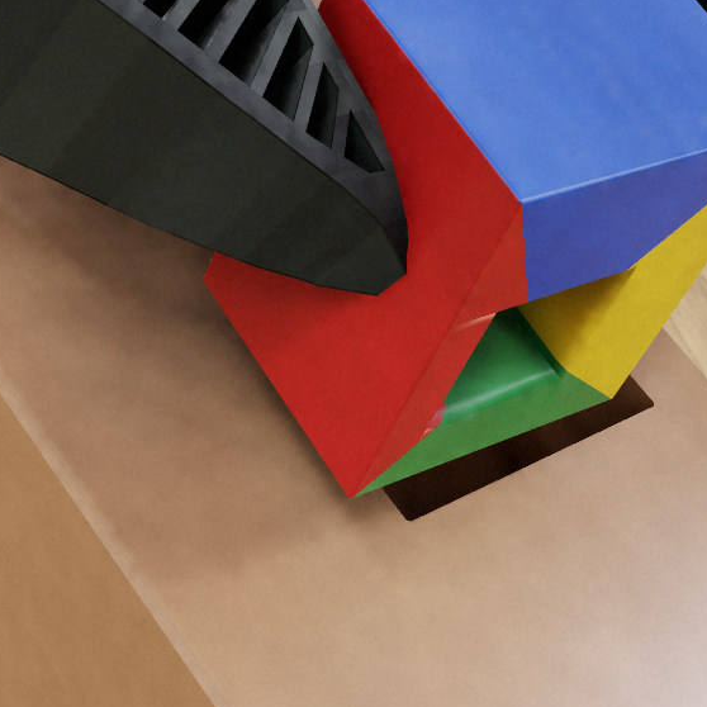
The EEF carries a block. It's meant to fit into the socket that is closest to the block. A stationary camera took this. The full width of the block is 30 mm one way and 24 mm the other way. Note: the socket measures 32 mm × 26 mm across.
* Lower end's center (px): (412, 341)
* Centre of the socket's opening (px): (455, 357)
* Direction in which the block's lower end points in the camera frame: [-0.39, 0.64, 0.67]
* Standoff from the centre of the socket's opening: 9 mm
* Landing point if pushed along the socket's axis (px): (382, 401)

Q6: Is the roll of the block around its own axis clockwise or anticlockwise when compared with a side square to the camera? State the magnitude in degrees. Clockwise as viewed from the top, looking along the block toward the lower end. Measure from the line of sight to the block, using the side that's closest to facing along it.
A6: 33° clockwise

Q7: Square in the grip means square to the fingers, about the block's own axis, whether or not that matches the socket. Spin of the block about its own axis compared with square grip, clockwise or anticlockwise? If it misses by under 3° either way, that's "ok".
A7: ok

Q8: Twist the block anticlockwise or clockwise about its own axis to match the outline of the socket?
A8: Anticlockwise

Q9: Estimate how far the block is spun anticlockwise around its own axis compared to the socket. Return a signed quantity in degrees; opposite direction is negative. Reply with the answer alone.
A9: -3

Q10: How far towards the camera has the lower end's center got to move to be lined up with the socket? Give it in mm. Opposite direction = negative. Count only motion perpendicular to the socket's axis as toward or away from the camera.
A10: -9

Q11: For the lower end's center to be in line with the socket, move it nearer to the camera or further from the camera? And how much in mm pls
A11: 9 mm further
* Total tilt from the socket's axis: 2°
